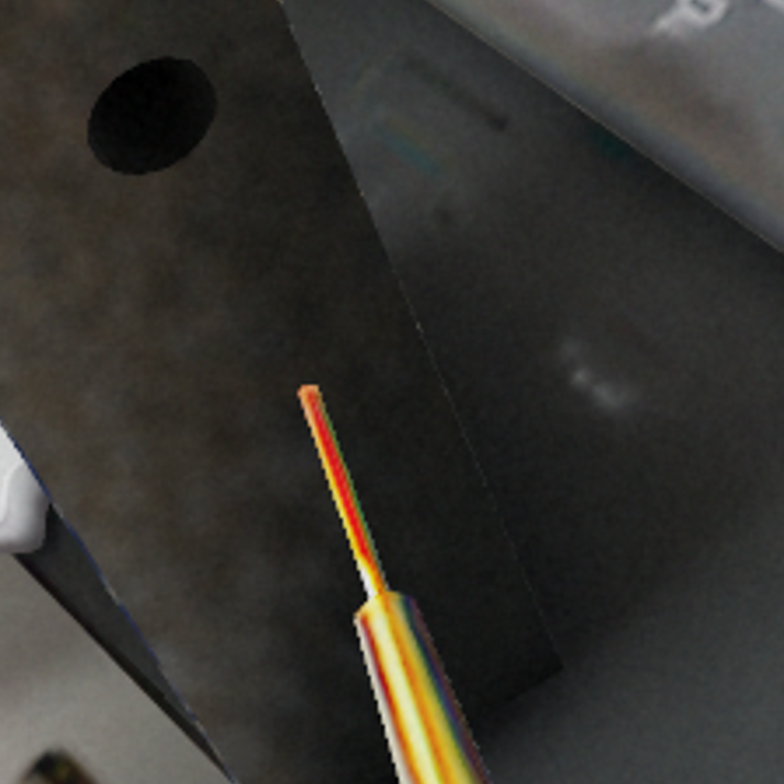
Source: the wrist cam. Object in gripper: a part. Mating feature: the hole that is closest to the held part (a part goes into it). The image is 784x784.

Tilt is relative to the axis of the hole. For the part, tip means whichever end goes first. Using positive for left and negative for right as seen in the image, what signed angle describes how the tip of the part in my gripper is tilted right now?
-12°
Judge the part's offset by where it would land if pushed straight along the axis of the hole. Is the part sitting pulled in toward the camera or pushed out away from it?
Pushed out away from the camera, 7.9 mm.
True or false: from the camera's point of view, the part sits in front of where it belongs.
False
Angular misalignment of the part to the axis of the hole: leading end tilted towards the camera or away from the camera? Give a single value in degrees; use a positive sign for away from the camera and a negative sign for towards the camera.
-8
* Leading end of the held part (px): [308, 390]
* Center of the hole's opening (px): [152, 116]
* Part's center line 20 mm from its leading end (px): [426, 727]
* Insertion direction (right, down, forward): [-0.47, -0.74, 0.48]
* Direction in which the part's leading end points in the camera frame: [-0.32, -0.89, 0.34]
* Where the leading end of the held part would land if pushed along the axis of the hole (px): [197, 222]
